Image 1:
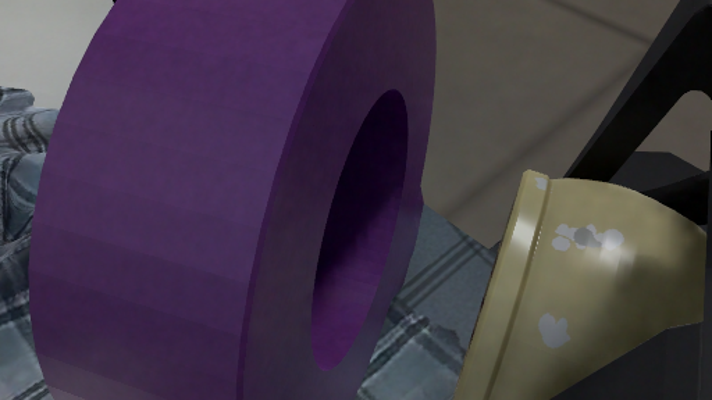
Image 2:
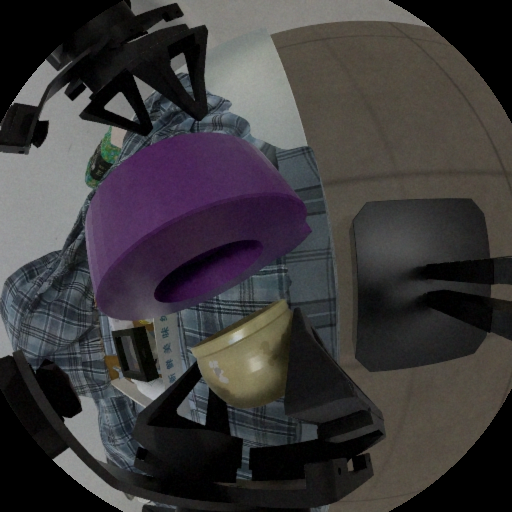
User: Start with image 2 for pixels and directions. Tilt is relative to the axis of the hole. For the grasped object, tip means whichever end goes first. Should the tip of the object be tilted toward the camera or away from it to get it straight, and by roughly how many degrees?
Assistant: Away from the camera, 3.9°
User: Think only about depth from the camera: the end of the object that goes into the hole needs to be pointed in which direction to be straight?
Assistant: Away from the camera
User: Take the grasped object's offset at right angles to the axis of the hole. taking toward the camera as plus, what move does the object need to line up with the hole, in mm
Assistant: +10 mm
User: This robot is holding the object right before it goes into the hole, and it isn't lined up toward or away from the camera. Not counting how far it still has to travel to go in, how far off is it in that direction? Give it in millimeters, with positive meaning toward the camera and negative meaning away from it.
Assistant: -10 mm
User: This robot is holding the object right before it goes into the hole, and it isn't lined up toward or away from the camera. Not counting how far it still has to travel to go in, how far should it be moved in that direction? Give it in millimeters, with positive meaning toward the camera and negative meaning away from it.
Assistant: +10 mm
